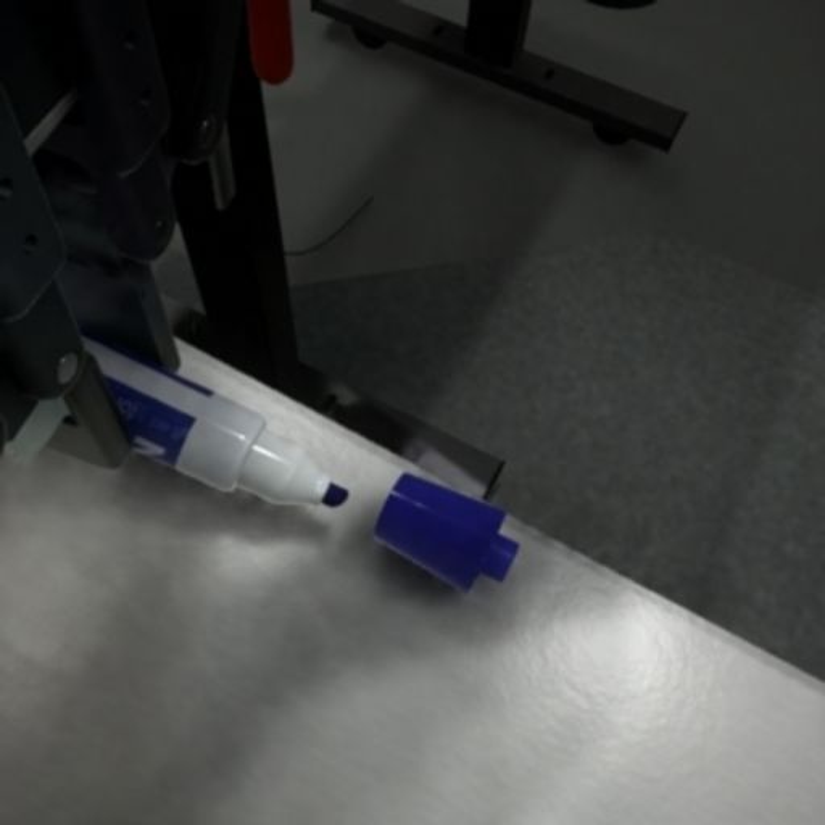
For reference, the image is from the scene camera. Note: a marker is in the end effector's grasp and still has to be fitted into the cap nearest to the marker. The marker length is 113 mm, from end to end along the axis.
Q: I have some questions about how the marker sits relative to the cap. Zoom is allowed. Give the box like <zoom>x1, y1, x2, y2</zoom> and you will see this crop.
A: <zoom>200, 380, 480, 660</zoom>
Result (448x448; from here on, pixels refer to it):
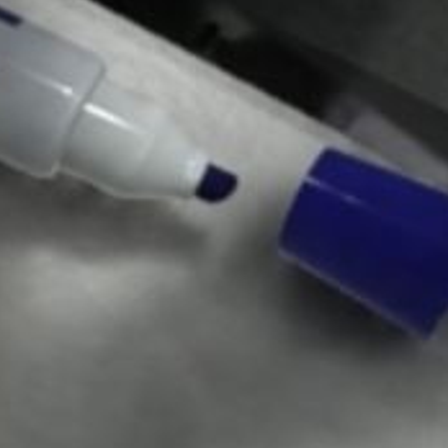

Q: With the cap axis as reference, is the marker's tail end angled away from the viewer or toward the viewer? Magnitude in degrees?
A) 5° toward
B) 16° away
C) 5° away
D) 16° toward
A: D
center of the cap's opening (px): [303, 199]
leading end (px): [234, 190]
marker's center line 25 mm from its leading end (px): [58, 106]
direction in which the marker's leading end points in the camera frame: [0.89, 0.44, 0.10]
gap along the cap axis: 7.8 mm
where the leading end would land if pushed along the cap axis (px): [288, 216]
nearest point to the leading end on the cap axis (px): [251, 173]
